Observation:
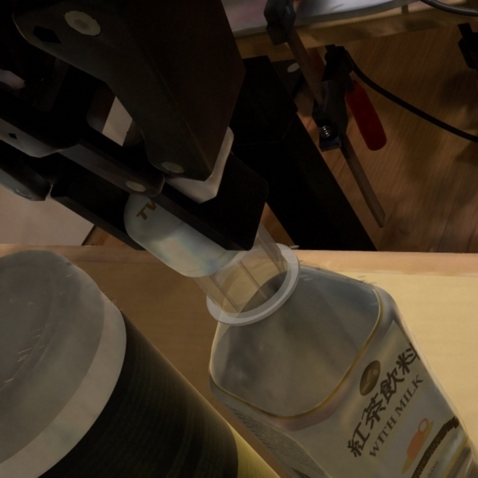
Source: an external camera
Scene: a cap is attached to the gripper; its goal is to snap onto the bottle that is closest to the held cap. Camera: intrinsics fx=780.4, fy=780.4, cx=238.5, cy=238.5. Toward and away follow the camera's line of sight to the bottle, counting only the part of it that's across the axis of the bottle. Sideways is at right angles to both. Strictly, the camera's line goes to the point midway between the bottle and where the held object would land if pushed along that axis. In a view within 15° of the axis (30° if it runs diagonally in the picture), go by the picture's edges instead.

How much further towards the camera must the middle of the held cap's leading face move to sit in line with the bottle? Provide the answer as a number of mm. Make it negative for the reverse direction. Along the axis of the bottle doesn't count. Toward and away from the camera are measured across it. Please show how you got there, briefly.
Lower end at (209, 227), bottle at (220, 241)
Gap along the axis ≈ 6.3 mm
Pushed straight on, it lands at (220, 241)
Its miss has a component of 0.3 px closer to the camera
Scale that way ≈ 2.0 px/mm
Offset = 0.3 / 2.0 = 0.2 mm
=> -0.2
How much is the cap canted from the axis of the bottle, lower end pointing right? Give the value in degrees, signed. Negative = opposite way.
+13
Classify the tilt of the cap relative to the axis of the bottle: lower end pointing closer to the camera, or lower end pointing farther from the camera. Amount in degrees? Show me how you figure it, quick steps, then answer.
Lower end at (209, 227)
10 mm back along its center line: (188, 212)
If it were straight, that would be at (192, 205)
The difference has a component of 2.6 px closer to the camera
At about 1.94 px/mm, that's 2.6 / 1.94 = 1.3 mm
Its back end leans asin(1.3 / 10) = 7° that way, so its lower end points farther from the camera
=> Farther, 7°
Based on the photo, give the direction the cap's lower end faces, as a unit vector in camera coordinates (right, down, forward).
[0.58, 0.42, 0.70]
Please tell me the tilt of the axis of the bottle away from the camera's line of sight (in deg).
53°
